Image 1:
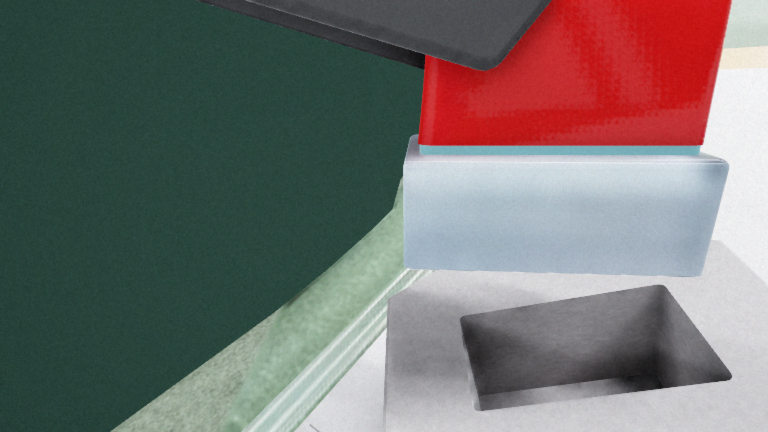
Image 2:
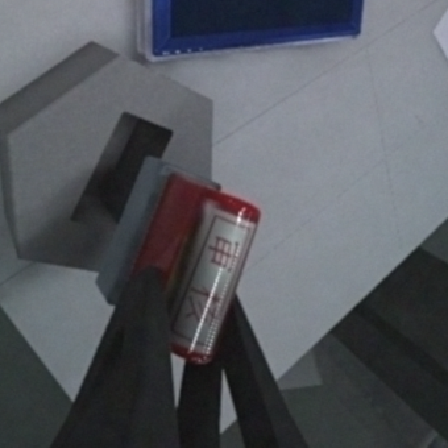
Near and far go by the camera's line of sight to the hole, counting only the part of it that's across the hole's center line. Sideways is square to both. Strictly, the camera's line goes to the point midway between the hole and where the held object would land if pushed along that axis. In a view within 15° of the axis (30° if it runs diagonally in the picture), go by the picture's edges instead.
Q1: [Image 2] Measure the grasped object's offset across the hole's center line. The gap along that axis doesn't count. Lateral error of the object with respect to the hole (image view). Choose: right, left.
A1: Left
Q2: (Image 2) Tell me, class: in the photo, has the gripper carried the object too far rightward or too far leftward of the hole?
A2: It has carried it too far leftward.
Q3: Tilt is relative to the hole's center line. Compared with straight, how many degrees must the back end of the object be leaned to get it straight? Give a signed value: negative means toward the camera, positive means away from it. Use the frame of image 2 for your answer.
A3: +17°
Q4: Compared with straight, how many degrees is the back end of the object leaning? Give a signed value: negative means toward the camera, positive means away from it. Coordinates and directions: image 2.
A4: -17°
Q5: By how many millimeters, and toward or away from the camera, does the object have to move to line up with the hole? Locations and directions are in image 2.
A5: 4.6 mm toward the camera.
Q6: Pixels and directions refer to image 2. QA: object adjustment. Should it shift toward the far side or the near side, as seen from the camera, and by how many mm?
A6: Near side, 4.6 mm
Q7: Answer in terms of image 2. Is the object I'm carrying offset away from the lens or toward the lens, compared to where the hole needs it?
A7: It's offset away from the lens.
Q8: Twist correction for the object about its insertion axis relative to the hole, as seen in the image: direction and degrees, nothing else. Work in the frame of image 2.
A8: counterclockwise 2°
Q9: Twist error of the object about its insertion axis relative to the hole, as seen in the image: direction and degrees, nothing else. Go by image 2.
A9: clockwise 2°
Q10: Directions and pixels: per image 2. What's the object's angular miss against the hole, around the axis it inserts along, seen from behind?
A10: 2 degrees clockwise
